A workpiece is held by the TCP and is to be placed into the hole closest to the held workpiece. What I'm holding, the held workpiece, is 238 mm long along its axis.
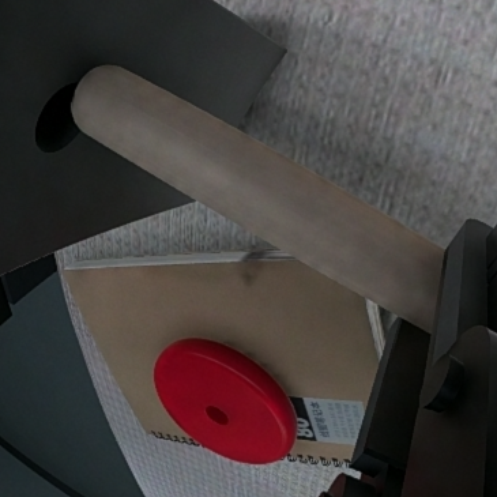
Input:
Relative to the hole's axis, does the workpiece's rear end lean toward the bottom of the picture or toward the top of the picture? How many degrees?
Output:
6° up

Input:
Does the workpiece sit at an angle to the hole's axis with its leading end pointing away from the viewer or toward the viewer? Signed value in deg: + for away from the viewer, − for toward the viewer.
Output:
2

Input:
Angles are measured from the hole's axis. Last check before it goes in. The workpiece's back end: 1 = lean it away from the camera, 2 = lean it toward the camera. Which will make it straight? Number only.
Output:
1
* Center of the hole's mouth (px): (64, 118)
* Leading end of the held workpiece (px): (89, 92)
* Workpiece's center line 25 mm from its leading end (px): (171, 135)
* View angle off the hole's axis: 49°
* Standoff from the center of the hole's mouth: 1.6 mm
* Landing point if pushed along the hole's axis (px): (84, 89)
